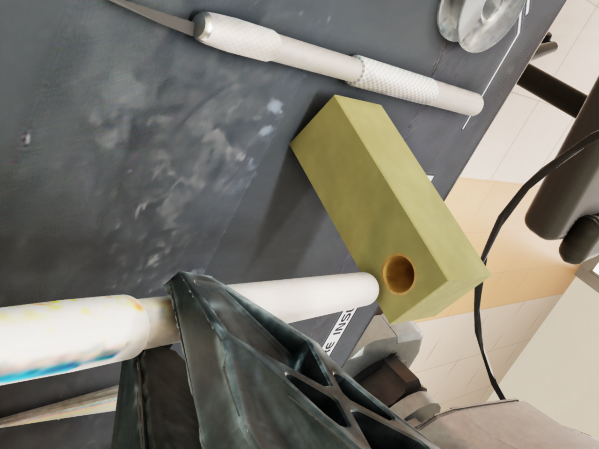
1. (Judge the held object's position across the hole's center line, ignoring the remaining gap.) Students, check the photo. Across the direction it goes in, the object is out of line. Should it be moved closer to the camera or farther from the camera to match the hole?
Closer

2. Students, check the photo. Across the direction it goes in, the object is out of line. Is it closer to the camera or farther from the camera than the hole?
Farther

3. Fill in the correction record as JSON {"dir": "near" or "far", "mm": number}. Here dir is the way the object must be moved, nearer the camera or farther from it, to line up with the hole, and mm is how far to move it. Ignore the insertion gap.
{"dir": "near", "mm": 9.4}

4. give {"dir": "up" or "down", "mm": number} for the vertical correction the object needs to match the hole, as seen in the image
{"dir": "up", "mm": 2.6}

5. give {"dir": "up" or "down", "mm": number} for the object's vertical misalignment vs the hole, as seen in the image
{"dir": "down", "mm": 2.6}

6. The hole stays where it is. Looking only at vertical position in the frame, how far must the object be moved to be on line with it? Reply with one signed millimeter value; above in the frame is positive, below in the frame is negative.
+2.6 mm

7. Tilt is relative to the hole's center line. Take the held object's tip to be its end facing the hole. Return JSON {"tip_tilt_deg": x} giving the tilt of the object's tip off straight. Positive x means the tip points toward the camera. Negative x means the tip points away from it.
{"tip_tilt_deg": -17}

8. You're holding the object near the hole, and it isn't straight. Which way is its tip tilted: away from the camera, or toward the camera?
away

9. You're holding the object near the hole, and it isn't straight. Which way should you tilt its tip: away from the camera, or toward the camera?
toward
